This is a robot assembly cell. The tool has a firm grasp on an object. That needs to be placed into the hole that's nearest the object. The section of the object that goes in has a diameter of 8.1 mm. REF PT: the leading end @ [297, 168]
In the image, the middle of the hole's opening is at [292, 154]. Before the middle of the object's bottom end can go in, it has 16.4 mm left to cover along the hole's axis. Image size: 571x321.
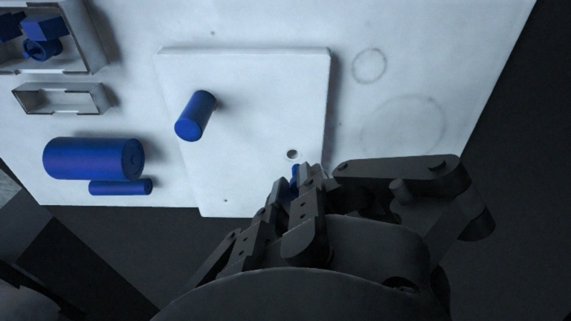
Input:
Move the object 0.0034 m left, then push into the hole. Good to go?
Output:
No. Swing the object's tail end 3.1° left and 14.3° to the far side, pivoting on its leading end. Then make that move, and slide it straight in.
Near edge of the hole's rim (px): [292, 149]
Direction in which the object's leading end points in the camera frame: [-0.02, -0.43, 0.90]
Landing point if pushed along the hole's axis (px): [297, 154]
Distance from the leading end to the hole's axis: 0.0034 m
